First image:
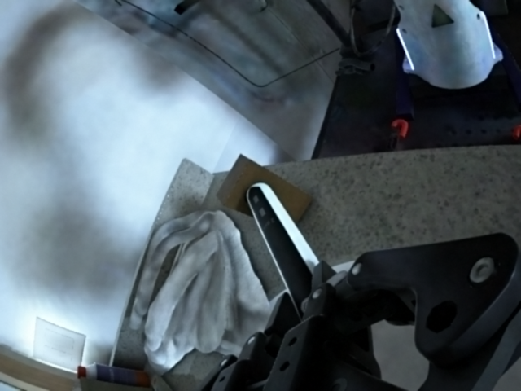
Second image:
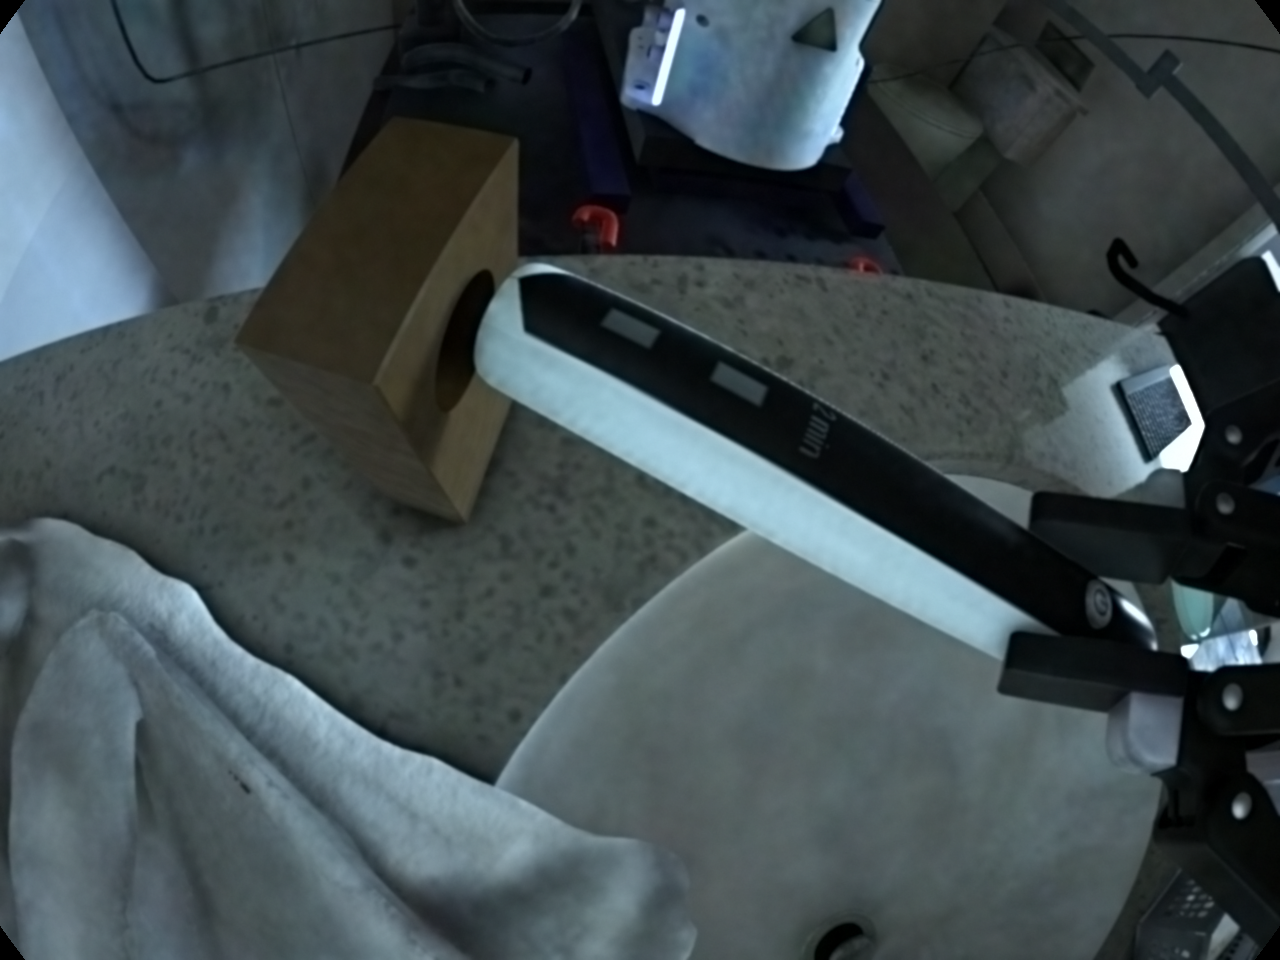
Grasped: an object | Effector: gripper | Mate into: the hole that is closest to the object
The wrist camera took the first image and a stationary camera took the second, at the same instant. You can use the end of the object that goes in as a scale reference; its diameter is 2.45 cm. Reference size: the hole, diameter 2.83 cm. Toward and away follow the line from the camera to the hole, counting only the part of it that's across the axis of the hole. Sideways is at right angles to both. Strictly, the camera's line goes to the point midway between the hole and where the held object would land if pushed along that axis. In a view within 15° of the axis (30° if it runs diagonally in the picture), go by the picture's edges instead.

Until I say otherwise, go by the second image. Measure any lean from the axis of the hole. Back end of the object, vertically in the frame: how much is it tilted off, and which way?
8°, down
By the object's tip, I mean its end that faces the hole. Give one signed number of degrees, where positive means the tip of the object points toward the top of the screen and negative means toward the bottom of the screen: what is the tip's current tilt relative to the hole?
8
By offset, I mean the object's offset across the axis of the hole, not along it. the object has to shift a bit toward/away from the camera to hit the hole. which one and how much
away, 3.5 mm
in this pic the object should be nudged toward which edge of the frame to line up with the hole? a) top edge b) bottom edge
b
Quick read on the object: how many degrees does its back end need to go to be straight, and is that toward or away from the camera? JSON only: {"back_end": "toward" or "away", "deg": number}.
{"back_end": "away", "deg": 9}
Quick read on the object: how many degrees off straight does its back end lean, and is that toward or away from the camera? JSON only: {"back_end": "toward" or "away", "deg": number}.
{"back_end": "toward", "deg": 9}
